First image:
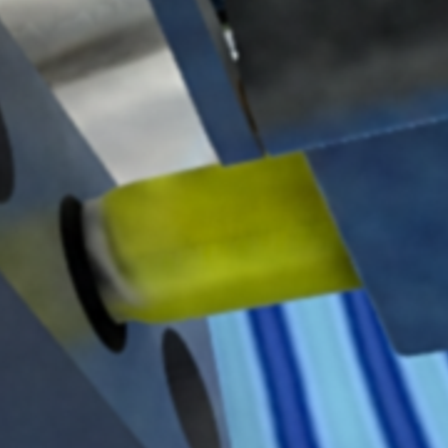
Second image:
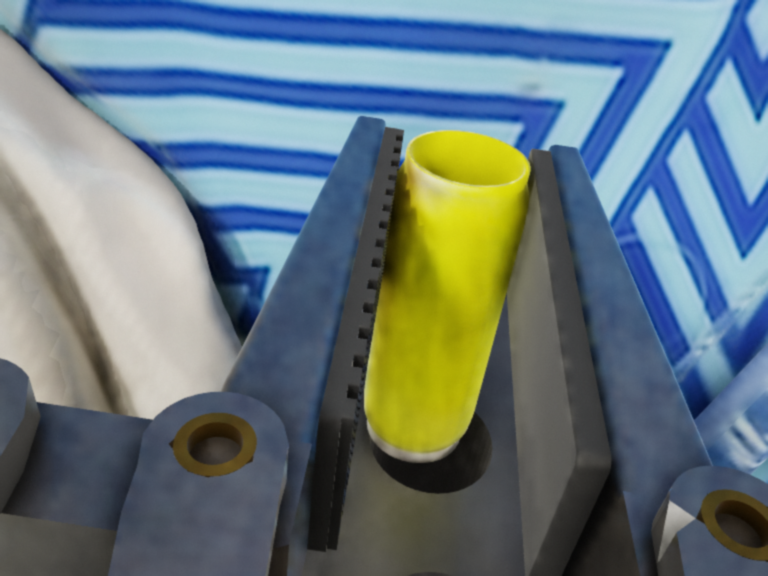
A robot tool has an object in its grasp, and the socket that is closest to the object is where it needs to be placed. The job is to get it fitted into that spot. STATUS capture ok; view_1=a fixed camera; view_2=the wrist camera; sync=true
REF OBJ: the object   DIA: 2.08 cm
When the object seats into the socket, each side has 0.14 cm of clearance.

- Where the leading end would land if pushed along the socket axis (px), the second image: (413, 428)
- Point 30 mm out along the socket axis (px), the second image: (457, 327)
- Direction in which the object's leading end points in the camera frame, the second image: [-0.11, 0.80, 0.59]
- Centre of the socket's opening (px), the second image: (431, 439)
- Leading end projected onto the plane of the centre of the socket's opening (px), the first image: (97, 262)
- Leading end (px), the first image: (102, 260)
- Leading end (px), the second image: (413, 425)
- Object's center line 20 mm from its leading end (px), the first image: (237, 234)
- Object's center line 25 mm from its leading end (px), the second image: (434, 326)
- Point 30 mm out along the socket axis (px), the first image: (296, 220)
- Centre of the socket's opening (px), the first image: (93, 272)
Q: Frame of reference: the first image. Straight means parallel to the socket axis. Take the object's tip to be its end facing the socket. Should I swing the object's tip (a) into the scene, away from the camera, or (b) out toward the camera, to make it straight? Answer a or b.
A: a
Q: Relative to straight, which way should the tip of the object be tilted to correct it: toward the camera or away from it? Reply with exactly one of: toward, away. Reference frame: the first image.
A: away
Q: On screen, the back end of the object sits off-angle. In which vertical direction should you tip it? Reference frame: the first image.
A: Up
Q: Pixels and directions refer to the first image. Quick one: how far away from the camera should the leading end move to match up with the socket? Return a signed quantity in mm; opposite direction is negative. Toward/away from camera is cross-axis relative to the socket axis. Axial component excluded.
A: -4.0
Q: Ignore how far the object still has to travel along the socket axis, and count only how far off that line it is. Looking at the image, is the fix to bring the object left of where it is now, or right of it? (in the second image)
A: The fix is to bring it right.
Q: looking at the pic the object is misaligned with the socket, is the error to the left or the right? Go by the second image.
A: to the left
